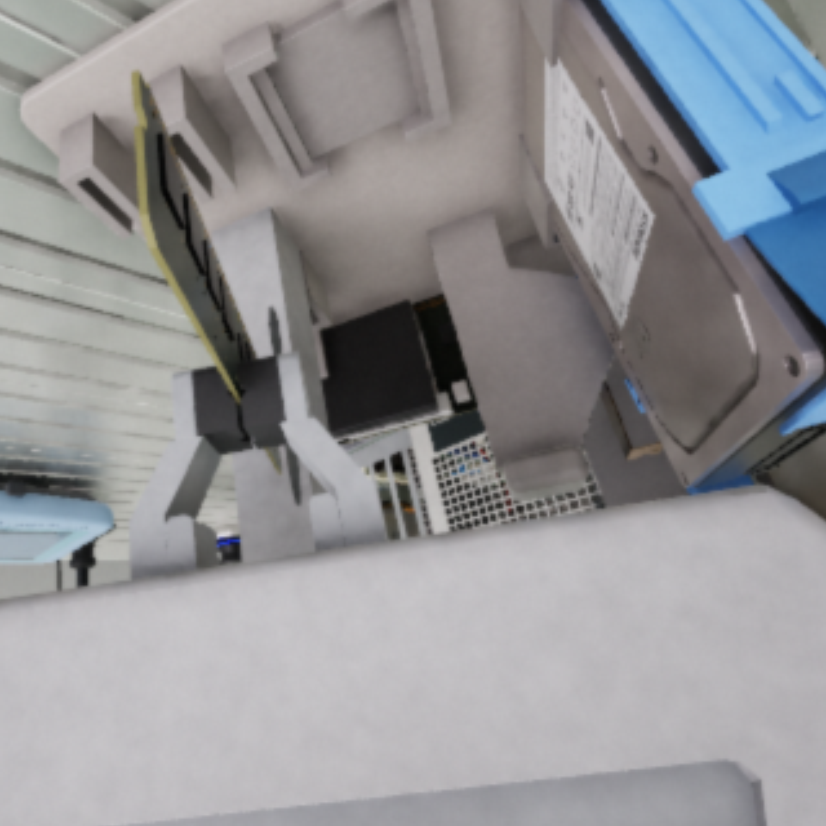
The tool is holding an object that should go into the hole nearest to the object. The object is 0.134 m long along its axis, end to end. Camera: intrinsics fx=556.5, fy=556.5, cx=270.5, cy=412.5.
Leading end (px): (275, 434)
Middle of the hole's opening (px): (292, 461)
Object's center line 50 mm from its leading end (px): (250, 380)
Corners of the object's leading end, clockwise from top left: (269, 399), (272, 399), (282, 471), (279, 472)
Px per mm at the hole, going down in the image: 2.7
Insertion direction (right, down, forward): [0.42, 0.32, 0.85]
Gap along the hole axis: 0.0075 m
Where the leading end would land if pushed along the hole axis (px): (284, 440)
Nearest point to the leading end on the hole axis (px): (284, 456)

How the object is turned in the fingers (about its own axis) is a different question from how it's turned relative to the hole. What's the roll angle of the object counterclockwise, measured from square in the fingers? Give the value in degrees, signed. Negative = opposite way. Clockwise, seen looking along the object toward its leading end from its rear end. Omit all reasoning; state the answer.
0

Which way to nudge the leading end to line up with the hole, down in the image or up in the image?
Down

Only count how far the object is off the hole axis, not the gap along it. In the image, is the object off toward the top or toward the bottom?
Top

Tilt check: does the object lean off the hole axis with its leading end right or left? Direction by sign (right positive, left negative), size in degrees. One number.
-16

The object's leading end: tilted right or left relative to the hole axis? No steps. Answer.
Left
